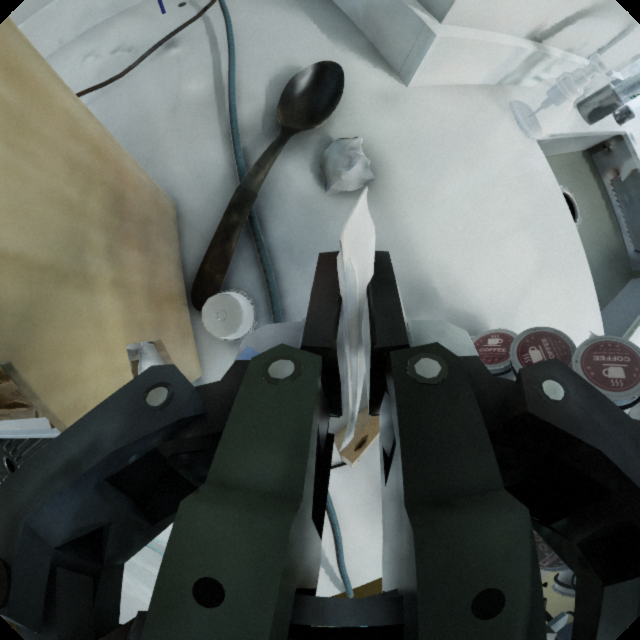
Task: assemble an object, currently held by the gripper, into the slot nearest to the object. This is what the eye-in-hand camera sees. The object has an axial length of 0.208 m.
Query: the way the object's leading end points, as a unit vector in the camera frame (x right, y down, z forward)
[0.08, 0.54, 0.84]
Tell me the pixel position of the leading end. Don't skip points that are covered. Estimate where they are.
(346, 444)
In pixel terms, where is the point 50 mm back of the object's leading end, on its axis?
(346, 432)
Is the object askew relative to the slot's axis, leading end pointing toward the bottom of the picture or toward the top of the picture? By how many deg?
Up, 4 deg
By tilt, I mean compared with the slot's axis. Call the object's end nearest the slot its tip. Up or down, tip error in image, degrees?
Up 4°
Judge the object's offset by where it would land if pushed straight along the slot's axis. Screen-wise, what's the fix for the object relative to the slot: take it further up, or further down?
Take it further up on the screen.
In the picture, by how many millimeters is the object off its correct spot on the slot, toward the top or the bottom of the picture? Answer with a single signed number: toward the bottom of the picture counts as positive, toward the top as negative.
+1.4 mm
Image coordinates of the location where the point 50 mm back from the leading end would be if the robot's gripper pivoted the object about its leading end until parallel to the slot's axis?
(347, 427)
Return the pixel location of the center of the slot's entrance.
(361, 443)
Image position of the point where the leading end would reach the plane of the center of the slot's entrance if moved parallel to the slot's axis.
(346, 445)
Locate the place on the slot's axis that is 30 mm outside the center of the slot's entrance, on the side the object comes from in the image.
(363, 433)
